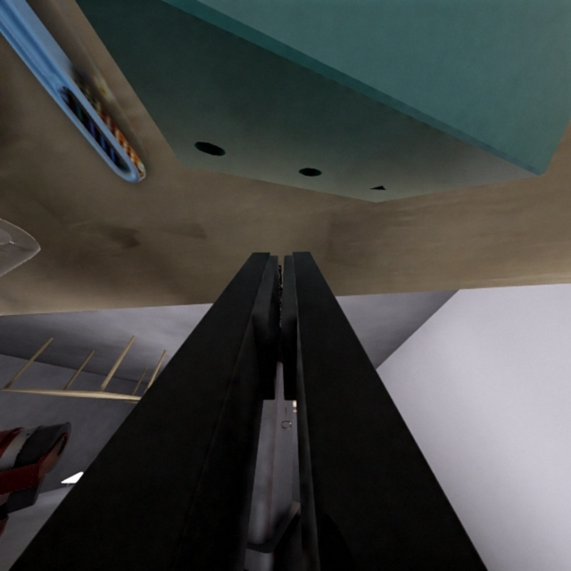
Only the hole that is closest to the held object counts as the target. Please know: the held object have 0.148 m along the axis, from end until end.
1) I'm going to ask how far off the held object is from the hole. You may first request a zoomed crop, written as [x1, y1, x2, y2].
[200, 140, 390, 330]
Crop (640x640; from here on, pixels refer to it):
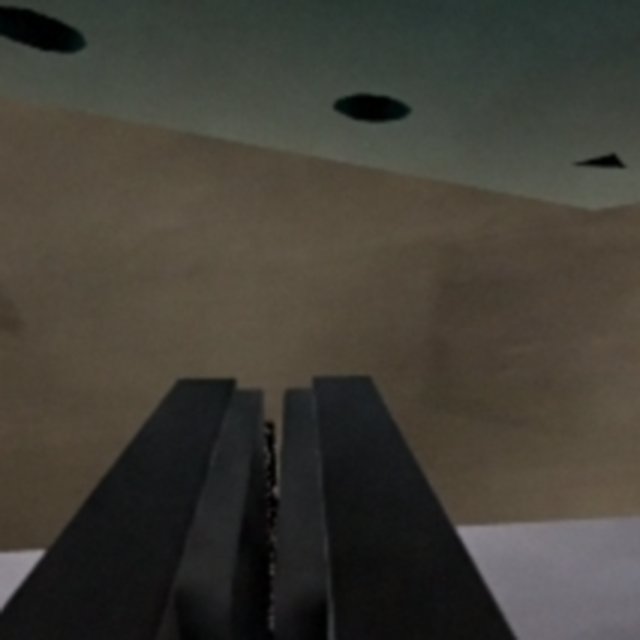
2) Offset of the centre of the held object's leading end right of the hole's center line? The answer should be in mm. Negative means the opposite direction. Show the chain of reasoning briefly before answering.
Leading end at (270, 421), hole at (371, 109)
Gap along the axis ≈ 30.3 mm
Pushed straight in, it lands at (294, 99)
Its miss has a component of 77.7 px left
Scale that way ≈ 10.67 px/mm
Offset = 77.7 / 10.67 = 7.3 mm
=> -7.3
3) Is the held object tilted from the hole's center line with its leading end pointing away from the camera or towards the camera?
towards
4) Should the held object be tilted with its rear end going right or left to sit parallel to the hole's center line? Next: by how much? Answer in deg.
5° left
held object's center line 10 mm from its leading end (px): (273, 498)
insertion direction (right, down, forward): [0.08, -0.95, -0.30]
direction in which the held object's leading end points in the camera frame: [-0.02, -0.85, -0.53]
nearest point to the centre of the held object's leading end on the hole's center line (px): (336, 425)
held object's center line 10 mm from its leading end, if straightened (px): (263, 507)
